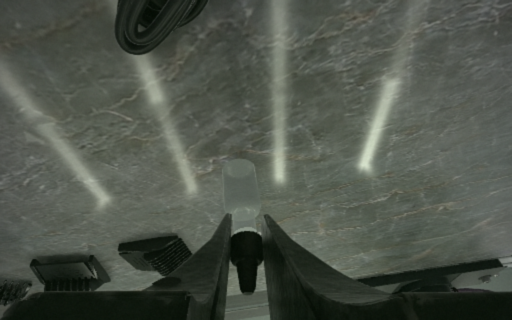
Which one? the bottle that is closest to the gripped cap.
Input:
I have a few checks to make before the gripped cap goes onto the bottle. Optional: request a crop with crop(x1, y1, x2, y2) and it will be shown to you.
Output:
crop(150, 180, 280, 310)
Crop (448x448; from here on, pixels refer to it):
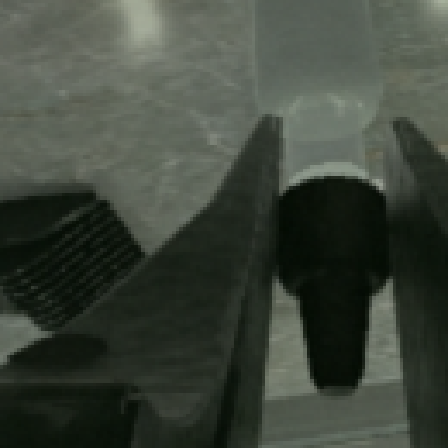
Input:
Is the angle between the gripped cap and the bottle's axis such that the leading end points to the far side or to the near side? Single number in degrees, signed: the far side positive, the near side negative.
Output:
0.9
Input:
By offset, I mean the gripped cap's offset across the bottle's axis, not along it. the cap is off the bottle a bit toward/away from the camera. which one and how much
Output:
toward, 4.7 mm
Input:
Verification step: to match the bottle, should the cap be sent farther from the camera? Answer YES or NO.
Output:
YES
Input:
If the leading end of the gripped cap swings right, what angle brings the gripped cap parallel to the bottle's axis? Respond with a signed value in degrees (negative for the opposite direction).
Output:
-3.9
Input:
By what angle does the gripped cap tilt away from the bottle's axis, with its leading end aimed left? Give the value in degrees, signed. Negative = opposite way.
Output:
-3.9
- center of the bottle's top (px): [328, 182]
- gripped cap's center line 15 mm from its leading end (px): [335, 307]
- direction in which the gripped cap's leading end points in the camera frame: [-0.05, -0.74, 0.68]
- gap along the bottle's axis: 5.4 mm
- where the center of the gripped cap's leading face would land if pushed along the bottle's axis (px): [328, 166]
